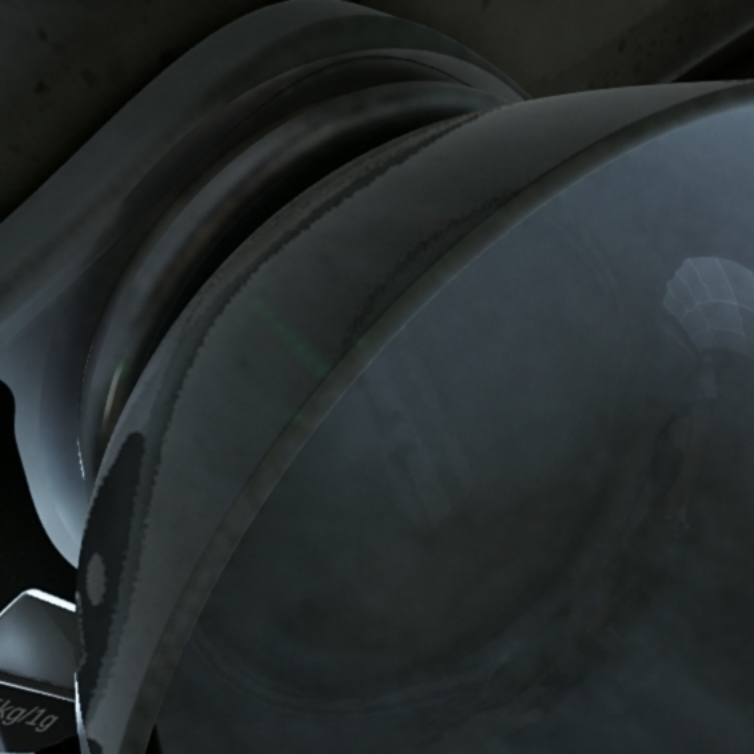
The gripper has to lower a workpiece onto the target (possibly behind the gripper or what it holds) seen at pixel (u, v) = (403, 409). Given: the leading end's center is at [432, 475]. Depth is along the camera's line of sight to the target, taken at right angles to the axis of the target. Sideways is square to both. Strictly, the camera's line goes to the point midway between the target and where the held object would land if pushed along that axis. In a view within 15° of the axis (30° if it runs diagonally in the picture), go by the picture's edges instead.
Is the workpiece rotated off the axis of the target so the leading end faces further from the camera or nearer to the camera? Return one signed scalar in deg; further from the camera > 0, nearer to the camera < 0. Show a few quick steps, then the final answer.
If it were straight, the workpiece would be seen about 56° from end-on
It's seen about 46° from end-on
Its back end leans 56 - 46 = 10° nearer to the camera, so its leading end points further from the camera
So: 10
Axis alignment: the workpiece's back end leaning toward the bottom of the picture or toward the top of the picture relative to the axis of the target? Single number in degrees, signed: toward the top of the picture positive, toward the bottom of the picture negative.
1
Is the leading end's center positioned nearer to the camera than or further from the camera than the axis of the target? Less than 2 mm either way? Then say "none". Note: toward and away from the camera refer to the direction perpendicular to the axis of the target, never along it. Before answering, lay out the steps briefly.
Leading end at [432, 475], target at [403, 409]
Gap along the axis ≈ 14.4 mm
Pushed straight on, it lands at [395, 444]
Its miss has a component of 15.8 px further from the camera
Scale that way ≈ 2.56 px/mm
Offset = 15.8 / 2.56 = 6.2 mm
So: Further
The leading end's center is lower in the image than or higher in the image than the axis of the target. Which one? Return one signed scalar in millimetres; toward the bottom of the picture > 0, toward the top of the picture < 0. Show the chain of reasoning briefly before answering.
Leading end at [432, 475], target at [403, 409]
Gap along the axis ≈ 14.4 mm
Pushed straight on, it lands at [395, 444]
Its miss has a component of 31.8 px toward the bottom of the picture
Scale that way ≈ 4.14 px/mm
Offset = 31.8 / 4.14 = 7.7 mm
So: 7.7
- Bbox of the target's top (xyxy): [105, 97, 604, 643]
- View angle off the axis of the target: 51°
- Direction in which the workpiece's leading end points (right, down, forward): [-0.54, -0.41, 0.73]
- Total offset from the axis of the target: 9.9 mm
